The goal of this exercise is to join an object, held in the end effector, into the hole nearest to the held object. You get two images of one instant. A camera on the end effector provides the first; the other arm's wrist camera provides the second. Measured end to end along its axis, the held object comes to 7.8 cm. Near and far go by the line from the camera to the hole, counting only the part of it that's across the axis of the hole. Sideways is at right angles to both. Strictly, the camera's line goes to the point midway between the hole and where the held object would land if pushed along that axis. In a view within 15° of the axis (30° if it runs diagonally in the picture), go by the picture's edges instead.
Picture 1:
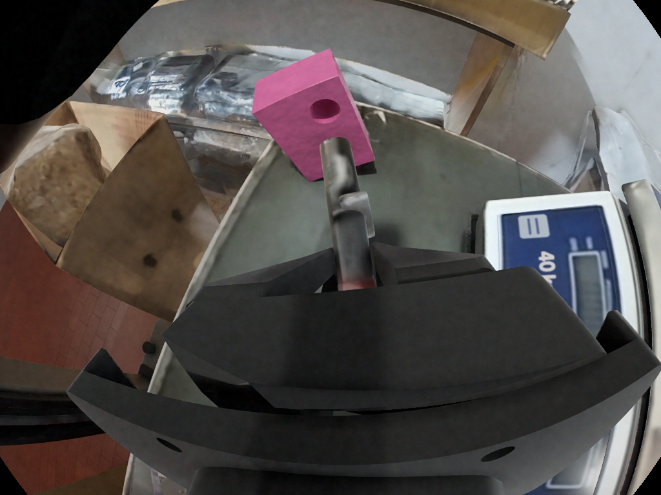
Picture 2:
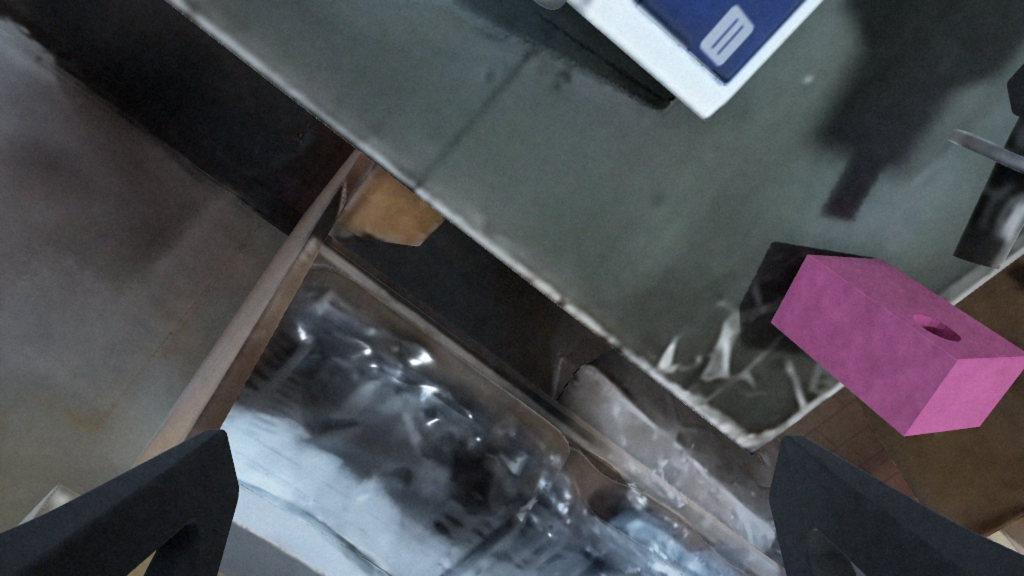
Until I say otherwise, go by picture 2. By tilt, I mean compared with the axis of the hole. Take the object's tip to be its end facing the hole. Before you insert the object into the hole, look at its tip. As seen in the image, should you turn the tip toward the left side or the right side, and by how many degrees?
The left side, 7 degrees
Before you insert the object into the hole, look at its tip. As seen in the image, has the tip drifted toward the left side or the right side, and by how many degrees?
The right side, 7 degrees
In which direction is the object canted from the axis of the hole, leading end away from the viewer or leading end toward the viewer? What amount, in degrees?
Toward, 7°
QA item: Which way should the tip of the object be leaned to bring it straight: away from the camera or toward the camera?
The tip should be leaned 7° away from the camera.
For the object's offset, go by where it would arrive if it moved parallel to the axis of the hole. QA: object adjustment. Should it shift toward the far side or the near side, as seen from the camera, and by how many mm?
Far side, 1 mm
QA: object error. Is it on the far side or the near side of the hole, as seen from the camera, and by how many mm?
Near side, 1 mm
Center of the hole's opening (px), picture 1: (324, 111)
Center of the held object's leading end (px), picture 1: (334, 145)
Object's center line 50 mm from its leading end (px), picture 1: (349, 238)
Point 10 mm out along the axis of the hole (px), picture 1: (326, 122)
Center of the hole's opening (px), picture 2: (937, 327)
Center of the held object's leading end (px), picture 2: (975, 262)
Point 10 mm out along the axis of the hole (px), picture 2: (951, 307)
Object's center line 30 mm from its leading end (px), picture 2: (1012, 186)
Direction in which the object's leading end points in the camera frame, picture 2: [-0.25, 0.92, 0.31]
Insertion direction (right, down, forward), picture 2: [-0.28, 0.84, 0.46]
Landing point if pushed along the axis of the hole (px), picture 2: (932, 326)
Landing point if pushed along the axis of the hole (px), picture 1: (328, 111)
